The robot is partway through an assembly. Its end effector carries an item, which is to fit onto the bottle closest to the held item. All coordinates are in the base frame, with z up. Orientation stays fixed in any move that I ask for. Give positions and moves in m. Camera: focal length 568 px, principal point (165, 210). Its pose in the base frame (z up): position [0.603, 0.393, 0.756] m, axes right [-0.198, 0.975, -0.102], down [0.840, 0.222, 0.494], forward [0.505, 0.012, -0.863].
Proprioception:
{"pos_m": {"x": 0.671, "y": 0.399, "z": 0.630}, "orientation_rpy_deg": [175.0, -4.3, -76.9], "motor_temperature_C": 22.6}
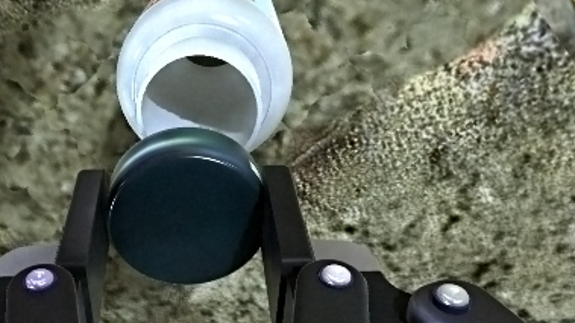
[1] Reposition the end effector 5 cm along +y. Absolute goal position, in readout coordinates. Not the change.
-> {"x": 0.671, "y": 0.449, "z": 0.630}
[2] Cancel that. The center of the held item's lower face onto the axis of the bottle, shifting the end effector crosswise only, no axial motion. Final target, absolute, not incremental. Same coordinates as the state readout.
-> {"x": 0.650, "y": 0.397, "z": 0.630}
